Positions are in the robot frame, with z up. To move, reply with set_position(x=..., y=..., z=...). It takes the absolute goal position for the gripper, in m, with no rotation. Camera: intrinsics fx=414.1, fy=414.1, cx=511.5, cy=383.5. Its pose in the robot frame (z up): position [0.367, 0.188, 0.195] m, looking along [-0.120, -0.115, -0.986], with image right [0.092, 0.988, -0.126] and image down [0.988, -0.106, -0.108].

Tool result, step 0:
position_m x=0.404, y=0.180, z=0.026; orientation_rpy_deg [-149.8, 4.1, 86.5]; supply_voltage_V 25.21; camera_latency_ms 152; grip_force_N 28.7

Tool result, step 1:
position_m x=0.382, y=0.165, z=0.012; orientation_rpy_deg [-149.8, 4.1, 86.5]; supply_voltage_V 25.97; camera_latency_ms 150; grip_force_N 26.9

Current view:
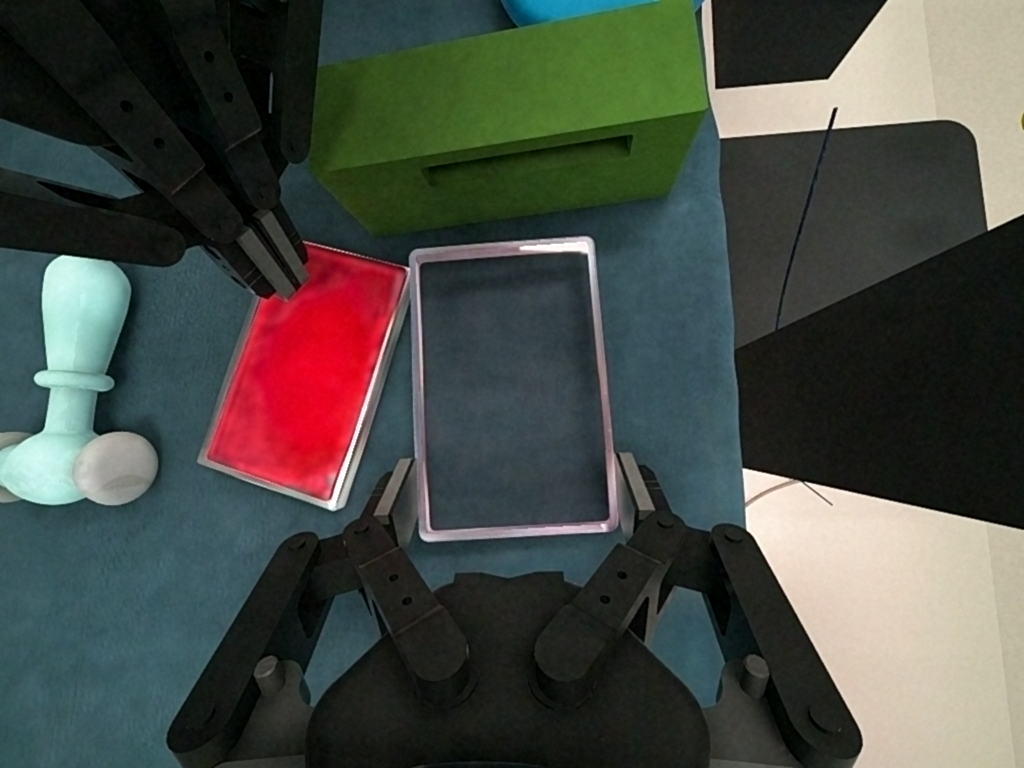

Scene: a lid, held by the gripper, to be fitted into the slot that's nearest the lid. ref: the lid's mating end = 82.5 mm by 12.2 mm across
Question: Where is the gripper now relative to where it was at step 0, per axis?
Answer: x=-0.022, y=-0.015, z=-0.014

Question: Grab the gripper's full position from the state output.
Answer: x=0.382, y=0.165, z=0.012

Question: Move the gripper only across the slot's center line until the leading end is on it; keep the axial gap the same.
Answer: set_position(x=0.382, y=0.180, z=0.036)
